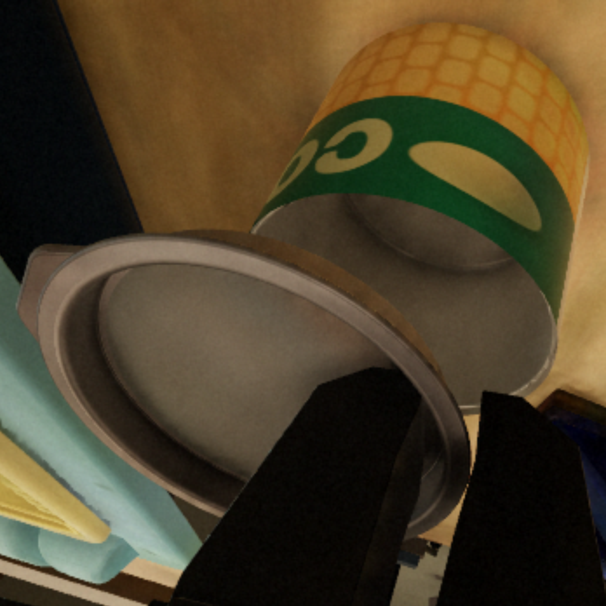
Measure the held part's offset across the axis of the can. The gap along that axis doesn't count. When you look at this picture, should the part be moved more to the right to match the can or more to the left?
right
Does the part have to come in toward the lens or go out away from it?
out
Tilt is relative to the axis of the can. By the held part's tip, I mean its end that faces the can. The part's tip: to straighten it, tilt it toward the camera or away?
Toward, by 10.4°.
